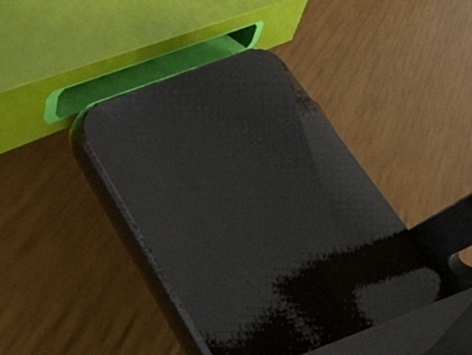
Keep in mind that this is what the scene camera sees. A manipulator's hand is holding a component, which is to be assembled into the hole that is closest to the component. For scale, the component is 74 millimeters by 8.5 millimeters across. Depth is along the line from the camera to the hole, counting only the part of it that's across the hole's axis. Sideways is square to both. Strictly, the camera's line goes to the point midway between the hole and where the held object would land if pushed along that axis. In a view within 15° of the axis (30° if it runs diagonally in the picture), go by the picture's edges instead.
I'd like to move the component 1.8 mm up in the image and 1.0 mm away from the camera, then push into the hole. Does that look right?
Not yet. Swing the component's rear end 17 degrees up in the image and 13 degrees towards the camera, pivoting on its leading end. Then make that move, and push it straight in.
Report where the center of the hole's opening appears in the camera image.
[169, 65]
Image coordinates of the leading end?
[174, 78]
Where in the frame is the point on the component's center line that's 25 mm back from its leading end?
[226, 157]
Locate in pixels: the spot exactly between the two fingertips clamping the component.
[320, 334]
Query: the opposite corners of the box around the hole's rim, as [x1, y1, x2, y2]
[56, 26, 257, 114]
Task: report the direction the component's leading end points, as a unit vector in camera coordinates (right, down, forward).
[-0.51, -0.80, 0.32]
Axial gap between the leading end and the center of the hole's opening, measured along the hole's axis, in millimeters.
4.3 mm
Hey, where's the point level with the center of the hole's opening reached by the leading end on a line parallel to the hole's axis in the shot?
[163, 69]
